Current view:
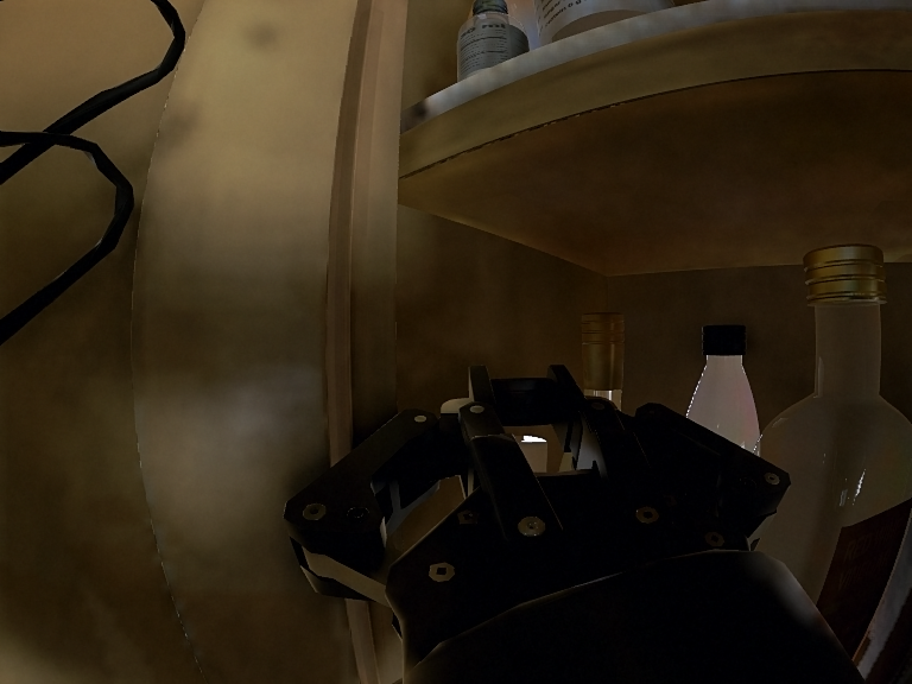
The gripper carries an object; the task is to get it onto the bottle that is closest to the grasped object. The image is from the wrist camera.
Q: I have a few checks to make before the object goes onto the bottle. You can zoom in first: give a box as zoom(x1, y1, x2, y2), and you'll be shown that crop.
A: zoom(450, 350, 570, 470)
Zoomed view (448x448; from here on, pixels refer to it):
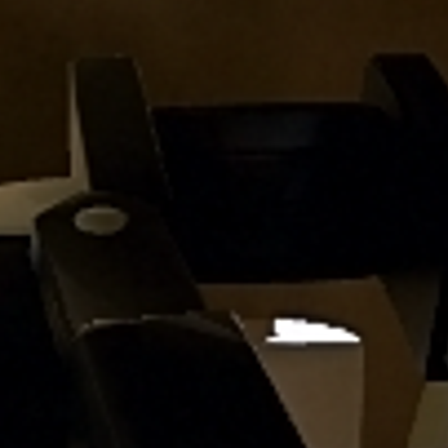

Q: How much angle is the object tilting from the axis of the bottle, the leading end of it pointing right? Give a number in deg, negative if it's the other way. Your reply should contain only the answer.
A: 1

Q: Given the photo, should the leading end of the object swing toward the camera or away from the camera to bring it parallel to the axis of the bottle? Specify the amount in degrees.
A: away, 8°

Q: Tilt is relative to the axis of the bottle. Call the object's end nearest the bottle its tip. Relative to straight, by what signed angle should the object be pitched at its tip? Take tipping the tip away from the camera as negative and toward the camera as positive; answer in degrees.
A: -8°

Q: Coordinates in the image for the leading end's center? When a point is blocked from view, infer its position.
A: [258, 275]

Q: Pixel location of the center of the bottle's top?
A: [254, 345]

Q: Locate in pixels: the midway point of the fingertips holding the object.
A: [247, 135]

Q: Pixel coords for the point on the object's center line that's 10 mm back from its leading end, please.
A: [257, 187]

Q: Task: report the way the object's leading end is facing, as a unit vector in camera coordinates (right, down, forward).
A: [0.00, 0.99, -0.14]

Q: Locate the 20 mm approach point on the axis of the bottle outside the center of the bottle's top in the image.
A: [256, 172]

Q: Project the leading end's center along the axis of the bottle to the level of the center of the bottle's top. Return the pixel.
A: [257, 345]

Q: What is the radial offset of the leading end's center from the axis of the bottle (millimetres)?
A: 0.3 mm
